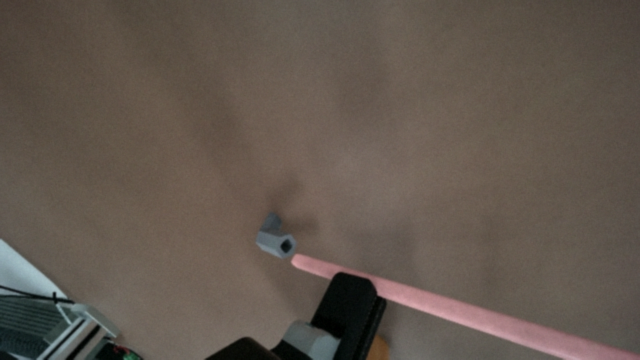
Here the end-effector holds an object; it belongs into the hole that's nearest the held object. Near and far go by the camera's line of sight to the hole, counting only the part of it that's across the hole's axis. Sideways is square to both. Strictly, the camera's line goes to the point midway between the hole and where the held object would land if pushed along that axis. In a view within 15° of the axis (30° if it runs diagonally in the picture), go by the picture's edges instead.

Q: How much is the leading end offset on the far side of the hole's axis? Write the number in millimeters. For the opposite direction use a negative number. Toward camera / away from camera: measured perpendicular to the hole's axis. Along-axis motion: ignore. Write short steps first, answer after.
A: Leading end at [295, 259], hole at [286, 246]
Gap along the axis ≈ 18.6 mm
Pushed straight in, it lands at [280, 253]
Its miss has a component of 2.4 px closer to the camera
Scale that way ≈ 1.21 px/mm
Offset = 2.4 / 1.21 = 2.0 mm
Final answer: -2.0
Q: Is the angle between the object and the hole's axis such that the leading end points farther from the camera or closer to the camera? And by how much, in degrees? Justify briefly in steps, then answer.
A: If it were straight, the object would be seen about 36° from end-on
It's seen about 41° from end-on
Its tail end leans 41 - 36 = 5° farther from the camera, so its leading end points closer to the camera
Final answer: Closer, 5°
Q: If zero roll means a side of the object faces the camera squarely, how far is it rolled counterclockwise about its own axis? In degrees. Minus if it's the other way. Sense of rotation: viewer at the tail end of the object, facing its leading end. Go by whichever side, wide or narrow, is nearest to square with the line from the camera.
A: -17
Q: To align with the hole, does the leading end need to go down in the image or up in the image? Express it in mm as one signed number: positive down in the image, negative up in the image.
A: -6.1
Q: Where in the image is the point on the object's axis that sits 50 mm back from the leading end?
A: [358, 280]
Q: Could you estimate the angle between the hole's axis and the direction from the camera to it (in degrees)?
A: 33°
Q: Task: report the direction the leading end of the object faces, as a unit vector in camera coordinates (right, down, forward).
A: [-0.69, 0.03, 0.72]
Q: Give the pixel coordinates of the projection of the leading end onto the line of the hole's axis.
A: [301, 251]
